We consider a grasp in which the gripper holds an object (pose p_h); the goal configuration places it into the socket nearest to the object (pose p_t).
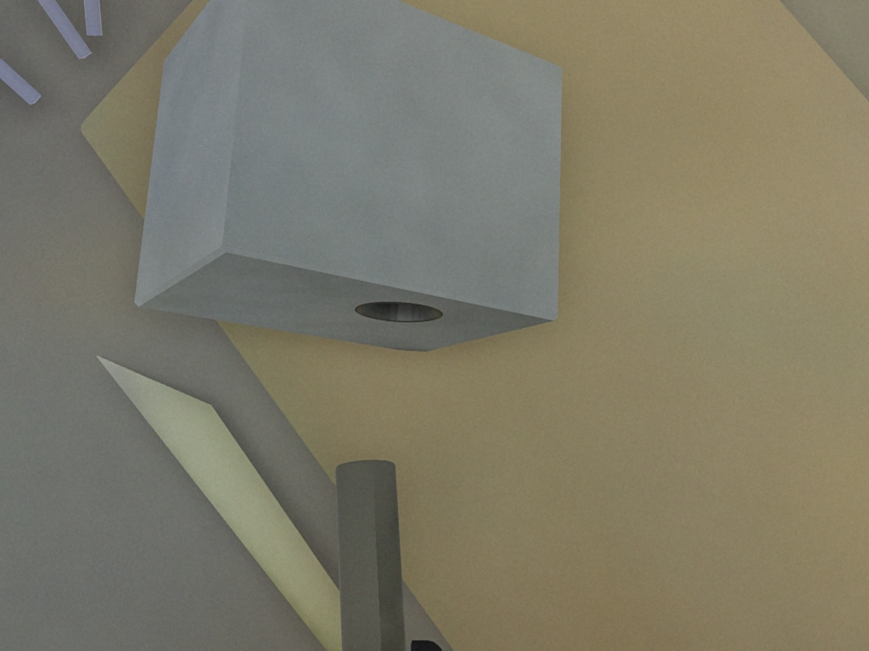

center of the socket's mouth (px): (398, 312)
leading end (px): (365, 464)
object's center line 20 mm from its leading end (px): (372, 622)
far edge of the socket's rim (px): (397, 320)
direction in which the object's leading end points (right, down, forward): [-0.07, -0.95, 0.32]
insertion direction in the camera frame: [0.05, -0.98, 0.21]
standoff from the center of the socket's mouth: 21.0 mm
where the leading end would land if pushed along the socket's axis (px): (375, 311)
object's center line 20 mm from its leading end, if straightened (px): (355, 622)
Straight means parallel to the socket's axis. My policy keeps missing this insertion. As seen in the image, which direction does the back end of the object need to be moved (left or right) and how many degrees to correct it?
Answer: Left, 6.4 degrees
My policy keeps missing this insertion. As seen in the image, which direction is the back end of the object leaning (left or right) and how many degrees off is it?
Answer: Right, 6.4 degrees
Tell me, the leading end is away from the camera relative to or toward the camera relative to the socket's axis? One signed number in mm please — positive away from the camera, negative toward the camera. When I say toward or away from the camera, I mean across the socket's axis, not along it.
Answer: 0.3
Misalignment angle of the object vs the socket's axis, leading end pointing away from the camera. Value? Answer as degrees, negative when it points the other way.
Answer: 6.5
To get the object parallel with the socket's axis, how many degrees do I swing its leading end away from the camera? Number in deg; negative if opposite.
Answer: -6.5
